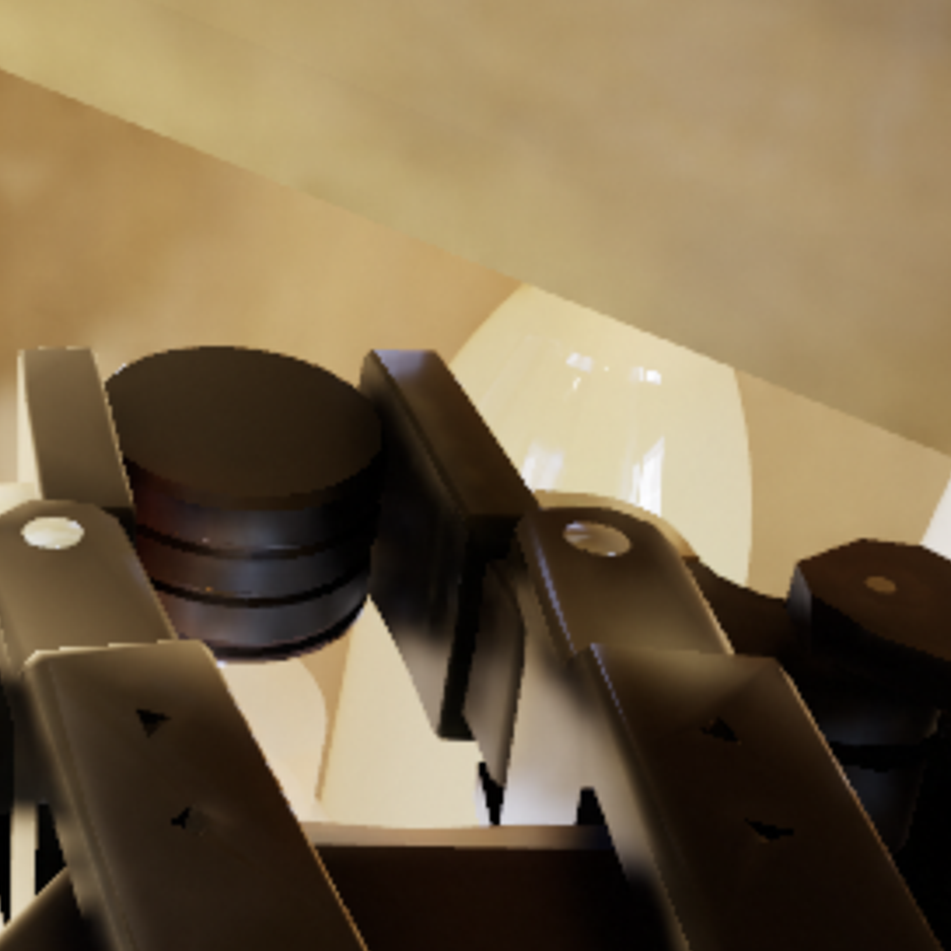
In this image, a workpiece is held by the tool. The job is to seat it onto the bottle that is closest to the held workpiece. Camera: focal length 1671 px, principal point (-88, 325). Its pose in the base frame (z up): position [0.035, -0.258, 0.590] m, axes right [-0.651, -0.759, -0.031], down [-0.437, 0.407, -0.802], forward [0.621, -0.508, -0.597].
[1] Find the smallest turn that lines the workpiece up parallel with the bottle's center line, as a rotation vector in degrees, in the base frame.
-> [-6, -5, 0]
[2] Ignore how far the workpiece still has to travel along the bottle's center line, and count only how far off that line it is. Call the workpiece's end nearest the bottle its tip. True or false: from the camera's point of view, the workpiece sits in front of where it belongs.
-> False
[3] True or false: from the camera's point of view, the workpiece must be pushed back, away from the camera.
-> False
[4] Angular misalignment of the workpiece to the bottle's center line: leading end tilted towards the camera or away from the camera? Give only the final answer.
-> Towards
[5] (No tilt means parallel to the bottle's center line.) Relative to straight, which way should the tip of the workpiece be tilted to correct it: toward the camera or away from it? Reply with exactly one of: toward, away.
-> away
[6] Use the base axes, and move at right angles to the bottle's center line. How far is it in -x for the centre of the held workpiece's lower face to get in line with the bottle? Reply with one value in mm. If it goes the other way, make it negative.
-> 3
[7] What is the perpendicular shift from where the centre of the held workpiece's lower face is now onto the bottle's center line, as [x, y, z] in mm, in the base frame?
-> [-3.1, 4.0, 0.0]
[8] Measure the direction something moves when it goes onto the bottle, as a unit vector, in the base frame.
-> [0.00, 0.00, -1.00]
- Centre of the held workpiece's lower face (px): (220, 570)
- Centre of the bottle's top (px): (206, 705)
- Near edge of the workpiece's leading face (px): (210, 663)
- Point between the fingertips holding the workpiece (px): (222, 439)
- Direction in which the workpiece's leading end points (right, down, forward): [0.00, 0.88, 0.48]
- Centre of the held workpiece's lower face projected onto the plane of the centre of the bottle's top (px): (209, 669)
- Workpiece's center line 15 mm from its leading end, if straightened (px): (232, 461)
